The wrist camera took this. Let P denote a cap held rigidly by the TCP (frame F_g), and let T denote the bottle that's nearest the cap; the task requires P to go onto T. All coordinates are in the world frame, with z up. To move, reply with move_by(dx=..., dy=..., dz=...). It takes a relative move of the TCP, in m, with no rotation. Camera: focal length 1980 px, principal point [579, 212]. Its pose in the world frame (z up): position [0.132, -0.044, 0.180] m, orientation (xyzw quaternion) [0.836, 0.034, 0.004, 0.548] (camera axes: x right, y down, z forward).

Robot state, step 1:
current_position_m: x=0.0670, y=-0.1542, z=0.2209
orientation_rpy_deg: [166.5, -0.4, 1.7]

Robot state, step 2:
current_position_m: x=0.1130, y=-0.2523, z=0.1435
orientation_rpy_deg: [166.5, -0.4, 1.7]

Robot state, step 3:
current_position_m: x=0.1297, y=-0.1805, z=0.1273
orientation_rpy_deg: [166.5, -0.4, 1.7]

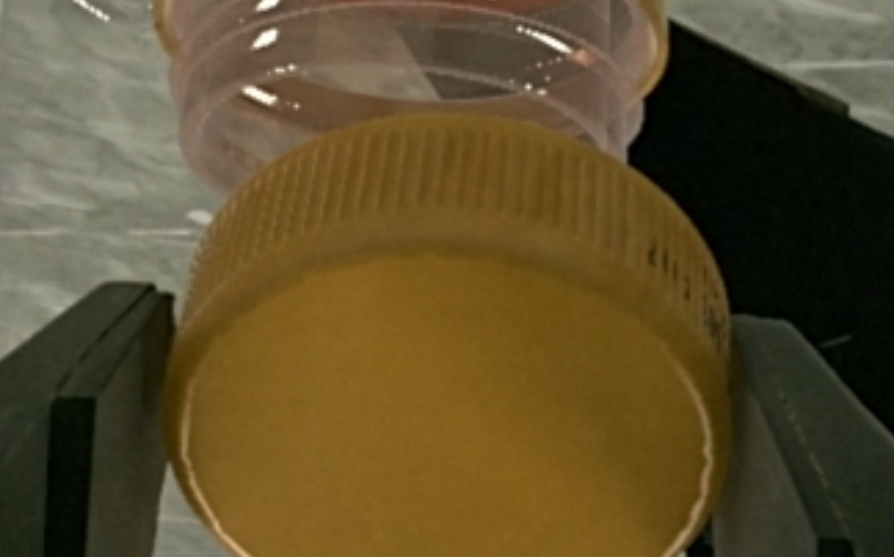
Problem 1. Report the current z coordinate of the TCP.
0.1273
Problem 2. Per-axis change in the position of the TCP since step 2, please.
x=0.0167, y=0.0718, z=-0.0162
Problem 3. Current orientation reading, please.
[166.5, -0.4, 1.7]
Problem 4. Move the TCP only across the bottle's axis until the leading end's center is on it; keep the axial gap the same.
move_by(dx=-0.0050, dy=-0.0002, dz=0.0000)
